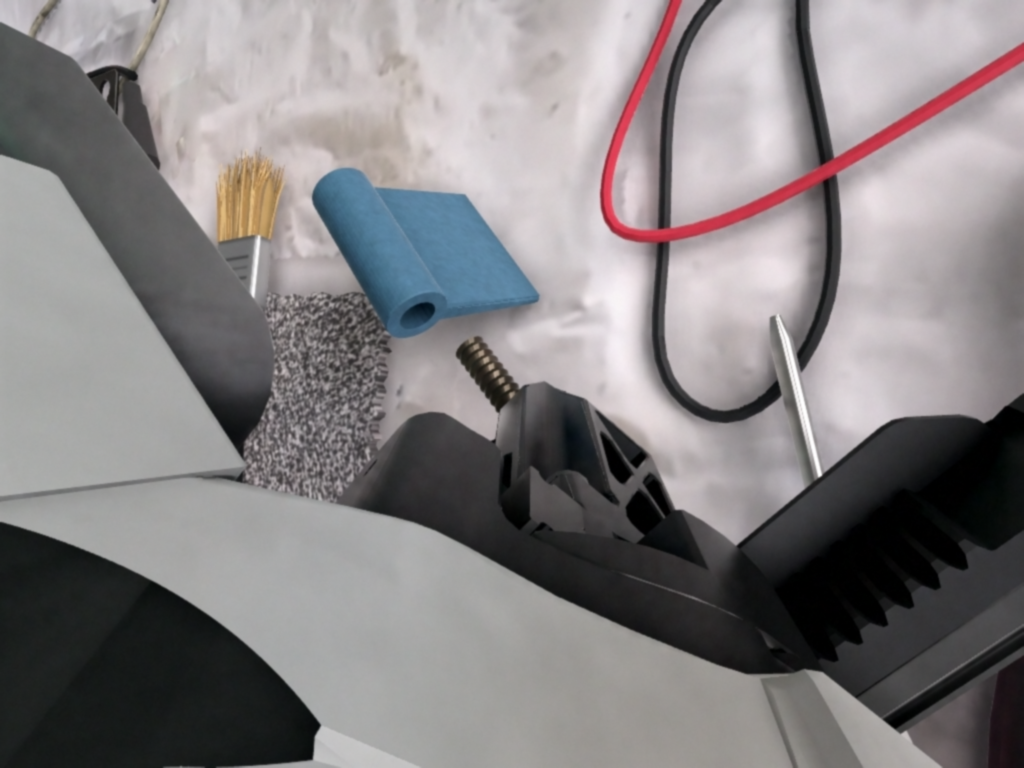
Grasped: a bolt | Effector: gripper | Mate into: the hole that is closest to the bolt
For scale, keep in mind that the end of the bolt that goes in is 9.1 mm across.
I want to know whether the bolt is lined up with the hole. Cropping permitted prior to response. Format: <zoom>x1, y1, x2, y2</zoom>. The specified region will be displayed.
<zoom>390, 250, 550, 410</zoom>
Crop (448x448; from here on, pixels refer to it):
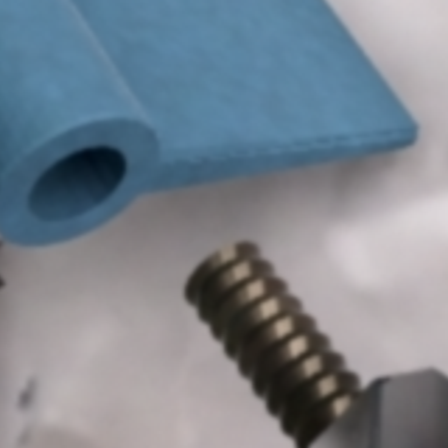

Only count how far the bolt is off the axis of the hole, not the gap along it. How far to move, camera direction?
4.5 mm toward the camera.

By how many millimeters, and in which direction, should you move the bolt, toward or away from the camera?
4.5 mm toward the camera

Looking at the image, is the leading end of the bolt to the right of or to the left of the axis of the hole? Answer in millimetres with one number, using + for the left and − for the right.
-6.9

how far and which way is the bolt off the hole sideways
6.9 mm right

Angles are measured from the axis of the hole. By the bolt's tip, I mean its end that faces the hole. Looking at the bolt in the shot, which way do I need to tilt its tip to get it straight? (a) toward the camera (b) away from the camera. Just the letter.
a

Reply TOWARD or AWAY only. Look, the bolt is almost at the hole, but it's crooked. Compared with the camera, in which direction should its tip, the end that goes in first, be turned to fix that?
TOWARD

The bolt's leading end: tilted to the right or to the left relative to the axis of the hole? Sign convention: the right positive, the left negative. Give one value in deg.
-3

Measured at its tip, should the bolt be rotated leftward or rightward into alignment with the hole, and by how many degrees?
Rightward, 3°
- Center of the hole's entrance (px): (77, 184)
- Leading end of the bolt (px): (223, 275)
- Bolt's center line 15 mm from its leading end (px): (312, 393)
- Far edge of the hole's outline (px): (94, 208)
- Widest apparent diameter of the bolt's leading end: 91 px
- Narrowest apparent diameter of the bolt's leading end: 47 px
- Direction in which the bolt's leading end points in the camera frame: [-0.55, -0.72, 0.43]
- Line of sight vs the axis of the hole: 58°
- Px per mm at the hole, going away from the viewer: 5.9
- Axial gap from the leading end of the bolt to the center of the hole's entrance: 13.5 mm
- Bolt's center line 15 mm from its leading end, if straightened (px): (306, 403)
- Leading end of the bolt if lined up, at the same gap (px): (147, 296)
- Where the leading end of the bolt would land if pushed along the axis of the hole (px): (153, 167)
